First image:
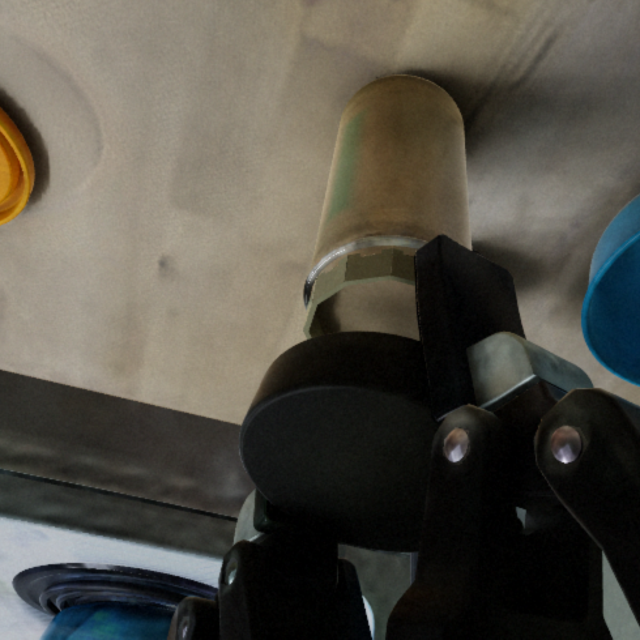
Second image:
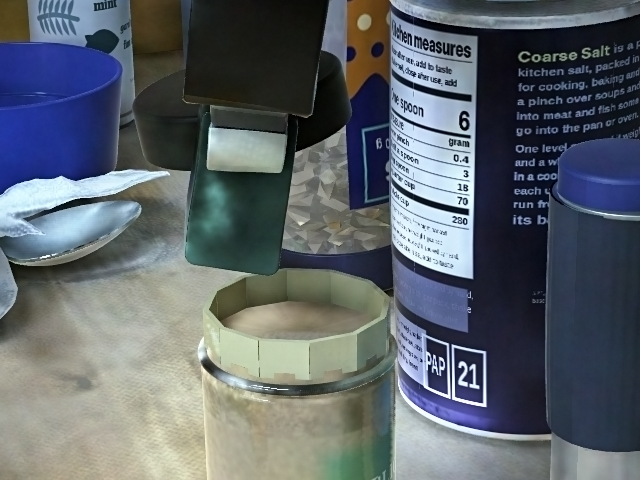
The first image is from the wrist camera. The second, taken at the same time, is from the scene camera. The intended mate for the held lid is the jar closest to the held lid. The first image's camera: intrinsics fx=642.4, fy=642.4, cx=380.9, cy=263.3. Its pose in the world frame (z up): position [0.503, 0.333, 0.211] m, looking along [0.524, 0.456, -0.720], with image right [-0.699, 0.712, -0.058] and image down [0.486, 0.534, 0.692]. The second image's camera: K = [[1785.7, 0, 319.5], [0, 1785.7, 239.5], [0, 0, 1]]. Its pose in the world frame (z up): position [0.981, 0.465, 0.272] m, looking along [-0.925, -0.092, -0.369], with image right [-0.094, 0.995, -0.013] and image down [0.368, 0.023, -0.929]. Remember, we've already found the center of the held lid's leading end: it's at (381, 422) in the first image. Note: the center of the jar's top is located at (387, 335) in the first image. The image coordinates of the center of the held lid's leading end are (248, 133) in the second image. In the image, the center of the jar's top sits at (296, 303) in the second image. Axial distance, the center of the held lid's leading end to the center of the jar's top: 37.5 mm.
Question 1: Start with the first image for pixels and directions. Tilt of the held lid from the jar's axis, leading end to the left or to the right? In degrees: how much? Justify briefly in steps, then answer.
Leading end at (381, 422)
10 mm back along its center line: (371, 464)
If it were straight, that would be at (378, 468)
The difference has a component of 7.7 px to the left
At about 5.33 px/mm, that's 7.7 / 5.33 = 1.4 mm
Its tail end leans asin(1.4 / 10) = 8° that way, so its leading end points to the right
=> right, 8°
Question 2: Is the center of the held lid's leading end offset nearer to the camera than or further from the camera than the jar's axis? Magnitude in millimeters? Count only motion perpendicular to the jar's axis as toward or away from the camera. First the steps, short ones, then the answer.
The first image: leading end at (381, 422), jar at (387, 335)
The second image: leading end at (248, 133), jar at (296, 303)
Let g be the gap along the axis, d the offset away from the first image's camera, and s the offset to the right in the first image
s ≈ 0.0 mm
In the first image it looks 17.2 mm out along the axis: 0.77 g + 0.64 d = 17.2
In the second image it looks 40.2 mm out along the axis: 0.92 g - 0.33 d + 0.24 s = 40.2
Solving: g = 37.3 mm, d = -17.9 mm
=> nearer, 17.9 mm
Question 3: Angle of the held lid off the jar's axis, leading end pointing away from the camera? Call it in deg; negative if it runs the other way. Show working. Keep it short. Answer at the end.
If it were straight, the held lid would be seen about 58° from end-on
It's seen about 52° from end-on
Its tail end leans 58 - 52 = 6° nearer to the camera, so its leading end points further from the camera
=> 6
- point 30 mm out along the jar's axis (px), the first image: (380, 437)
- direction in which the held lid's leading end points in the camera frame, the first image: [0.20, -0.60, 0.78]
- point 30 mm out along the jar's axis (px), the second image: (294, 183)
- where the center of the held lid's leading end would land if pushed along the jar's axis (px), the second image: (252, 280)
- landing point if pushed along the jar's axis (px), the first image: (390, 287)
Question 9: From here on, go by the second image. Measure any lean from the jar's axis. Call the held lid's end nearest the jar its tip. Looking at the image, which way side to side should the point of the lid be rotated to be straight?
Left
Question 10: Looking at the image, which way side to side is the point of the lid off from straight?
Right
